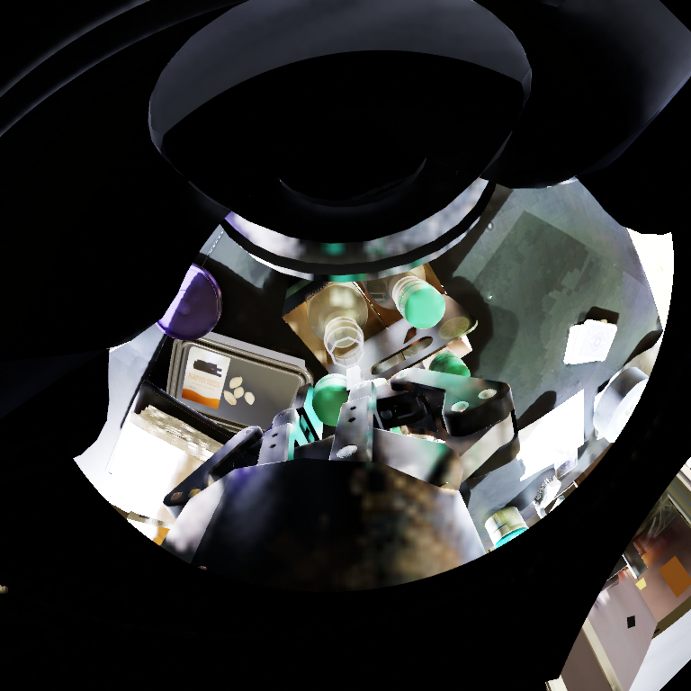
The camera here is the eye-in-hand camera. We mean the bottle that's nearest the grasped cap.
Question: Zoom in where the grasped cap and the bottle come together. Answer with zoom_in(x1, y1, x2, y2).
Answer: zoom_in(260, 310, 400, 450)
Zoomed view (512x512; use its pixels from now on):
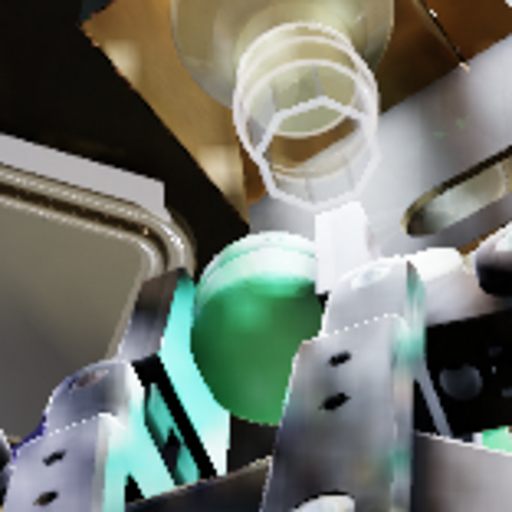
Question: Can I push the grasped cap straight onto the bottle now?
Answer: Not yet. Swing the grasped cap's back end 3 deg right and 11 deg away from the camera, pivoting on its leading end. Move the grasped cap 11.5 mm right and 18.6 mm towards the camera. Then slide it straight on.
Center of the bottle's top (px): [318, 155]
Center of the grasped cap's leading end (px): [274, 305]
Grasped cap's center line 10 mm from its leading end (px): [274, 331]
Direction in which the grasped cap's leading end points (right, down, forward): [-0.03, -0.27, 0.96]
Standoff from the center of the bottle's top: 12.1 mm
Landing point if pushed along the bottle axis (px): [268, 264]
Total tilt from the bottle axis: 11 deg
